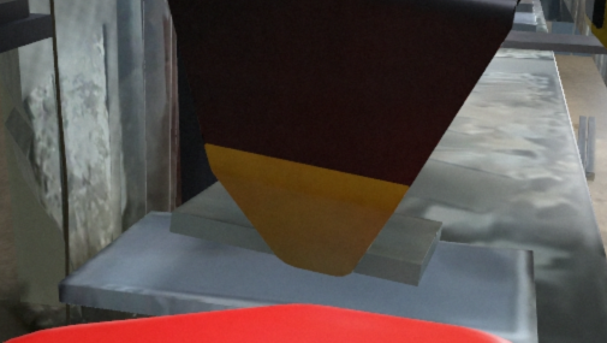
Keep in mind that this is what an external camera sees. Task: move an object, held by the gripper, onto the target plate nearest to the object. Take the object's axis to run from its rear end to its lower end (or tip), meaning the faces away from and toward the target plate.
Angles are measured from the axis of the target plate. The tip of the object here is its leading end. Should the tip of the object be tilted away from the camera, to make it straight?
Yes

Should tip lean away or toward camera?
away

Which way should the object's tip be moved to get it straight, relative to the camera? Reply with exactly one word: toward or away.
away

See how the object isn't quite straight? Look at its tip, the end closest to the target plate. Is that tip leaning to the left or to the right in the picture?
Left

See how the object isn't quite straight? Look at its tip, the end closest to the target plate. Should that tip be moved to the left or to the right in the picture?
Right
